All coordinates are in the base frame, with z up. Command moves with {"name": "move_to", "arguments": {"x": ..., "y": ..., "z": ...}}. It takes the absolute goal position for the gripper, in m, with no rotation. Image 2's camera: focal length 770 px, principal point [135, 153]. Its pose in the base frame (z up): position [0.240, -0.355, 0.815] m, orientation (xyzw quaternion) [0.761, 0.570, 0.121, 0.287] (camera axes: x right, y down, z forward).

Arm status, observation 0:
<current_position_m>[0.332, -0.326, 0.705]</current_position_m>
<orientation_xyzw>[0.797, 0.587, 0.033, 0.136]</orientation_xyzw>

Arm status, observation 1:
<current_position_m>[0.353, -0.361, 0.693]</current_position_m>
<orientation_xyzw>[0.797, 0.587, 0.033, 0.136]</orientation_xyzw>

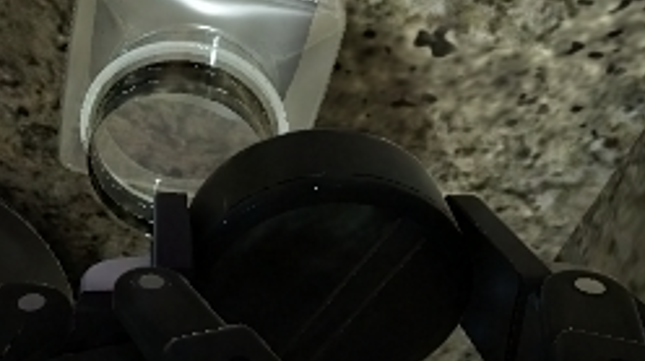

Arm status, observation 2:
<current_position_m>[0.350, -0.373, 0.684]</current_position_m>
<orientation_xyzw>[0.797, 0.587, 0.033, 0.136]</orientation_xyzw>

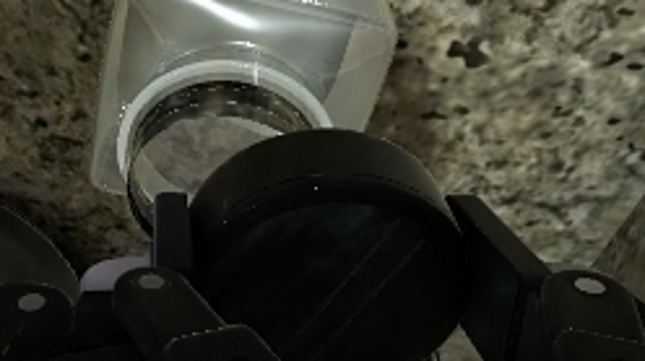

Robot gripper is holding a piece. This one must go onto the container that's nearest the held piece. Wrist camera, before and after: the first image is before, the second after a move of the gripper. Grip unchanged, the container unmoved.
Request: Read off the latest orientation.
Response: [0.797, 0.587, 0.033, 0.136]

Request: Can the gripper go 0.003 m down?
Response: {"name": "move_to", "arguments": {"x": 0.350, "y": -0.373, "z": 0.681}}

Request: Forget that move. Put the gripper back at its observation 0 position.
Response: {"name": "move_to", "arguments": {"x": 0.332, "y": -0.326, "z": 0.705}}

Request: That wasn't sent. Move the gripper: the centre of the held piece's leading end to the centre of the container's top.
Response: {"name": "move_to", "arguments": {"x": 0.349, "y": -0.393, "z": 0.666}}
